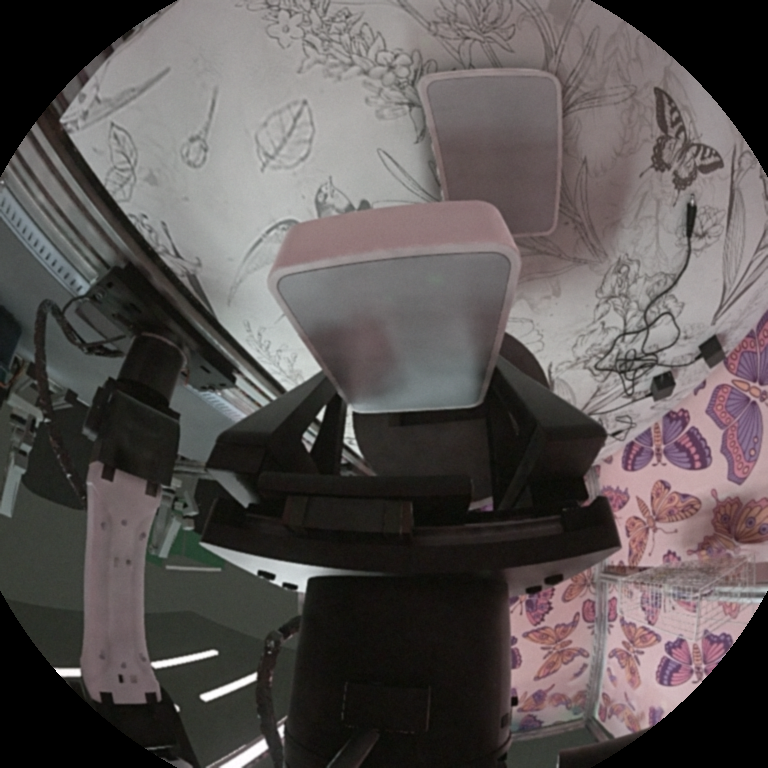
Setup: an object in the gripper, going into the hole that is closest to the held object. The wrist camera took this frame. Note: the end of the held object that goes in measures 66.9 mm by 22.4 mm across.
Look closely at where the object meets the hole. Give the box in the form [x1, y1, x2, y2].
[230, 150, 570, 490]
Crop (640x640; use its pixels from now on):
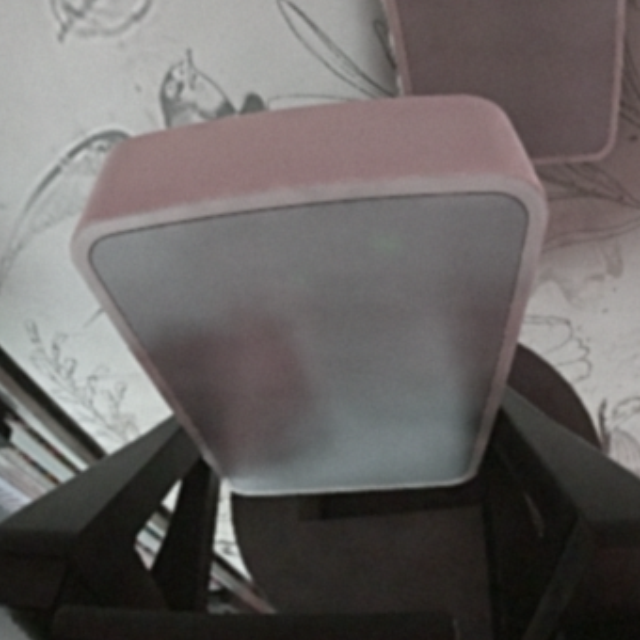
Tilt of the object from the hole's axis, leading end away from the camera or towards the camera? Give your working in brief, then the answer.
Leading end at [350, 455]
50 mm back along its center line: [332, 350]
If it were straight, that would be at [306, 343]
The difference has a component of 12.8 px towards the camera
At about 3.76 px/mm, that's 12.8 / 3.76 = 3.4 mm
Its back end leans asin(3.4 / 50) = 4° that way, so its leading end points away from the camera
=> Away
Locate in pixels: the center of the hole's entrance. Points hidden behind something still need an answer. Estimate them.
[414, 469]
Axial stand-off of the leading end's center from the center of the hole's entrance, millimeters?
17.6 mm
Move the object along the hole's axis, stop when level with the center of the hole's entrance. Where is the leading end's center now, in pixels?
[360, 481]
